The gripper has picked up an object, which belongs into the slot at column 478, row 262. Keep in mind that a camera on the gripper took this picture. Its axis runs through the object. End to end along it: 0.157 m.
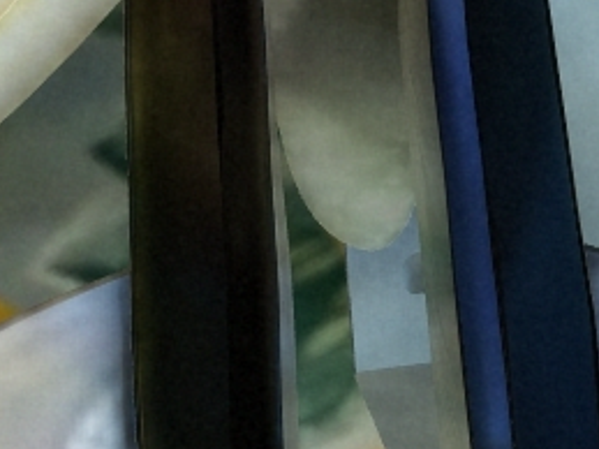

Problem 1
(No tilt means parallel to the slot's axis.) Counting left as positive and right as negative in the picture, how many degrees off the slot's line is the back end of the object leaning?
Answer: -5°

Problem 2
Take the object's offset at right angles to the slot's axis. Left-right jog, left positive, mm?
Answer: -9.8 mm

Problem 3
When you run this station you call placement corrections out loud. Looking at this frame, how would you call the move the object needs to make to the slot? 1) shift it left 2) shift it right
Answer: 2

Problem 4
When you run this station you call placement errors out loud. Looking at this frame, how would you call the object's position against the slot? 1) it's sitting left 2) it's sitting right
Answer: 1
